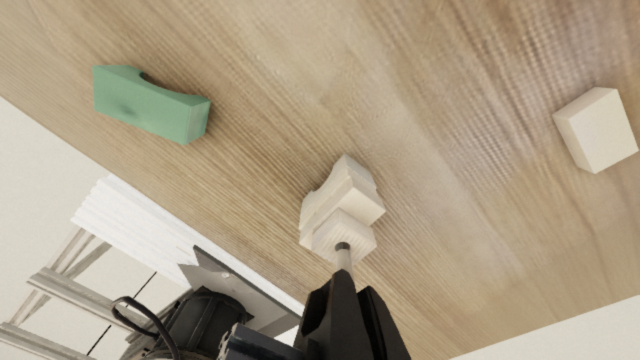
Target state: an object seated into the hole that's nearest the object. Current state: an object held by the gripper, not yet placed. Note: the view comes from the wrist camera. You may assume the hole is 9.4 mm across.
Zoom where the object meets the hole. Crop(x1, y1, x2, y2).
crop(290, 210, 390, 310)
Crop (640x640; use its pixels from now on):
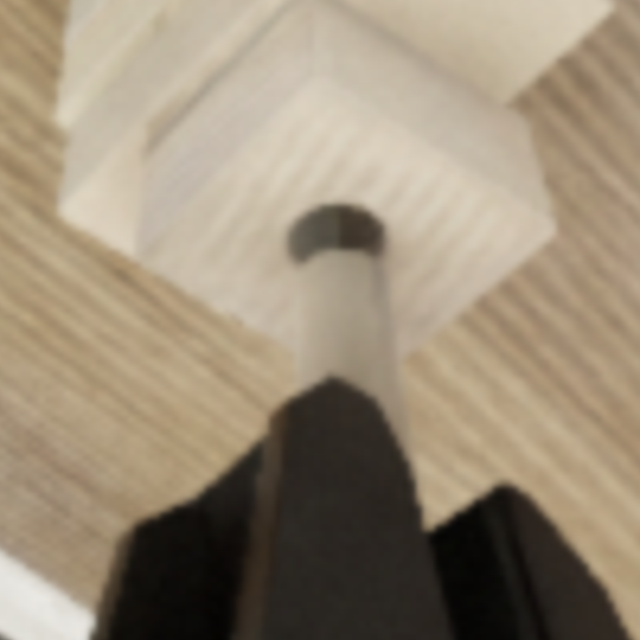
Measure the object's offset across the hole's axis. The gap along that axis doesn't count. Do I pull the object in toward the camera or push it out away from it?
Pull it in toward the camera, 1.6 mm.
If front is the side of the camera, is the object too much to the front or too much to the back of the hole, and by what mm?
Too much to the back, 1.6 mm.
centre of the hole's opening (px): (337, 244)
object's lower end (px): (340, 283)
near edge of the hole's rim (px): (334, 206)
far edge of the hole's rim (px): (340, 281)
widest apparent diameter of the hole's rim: 100 px
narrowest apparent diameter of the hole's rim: 74 px
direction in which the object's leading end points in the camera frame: [0.02, -0.45, 0.89]
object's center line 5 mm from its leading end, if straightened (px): (343, 324)
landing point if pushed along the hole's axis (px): (338, 256)
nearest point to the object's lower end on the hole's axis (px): (340, 271)
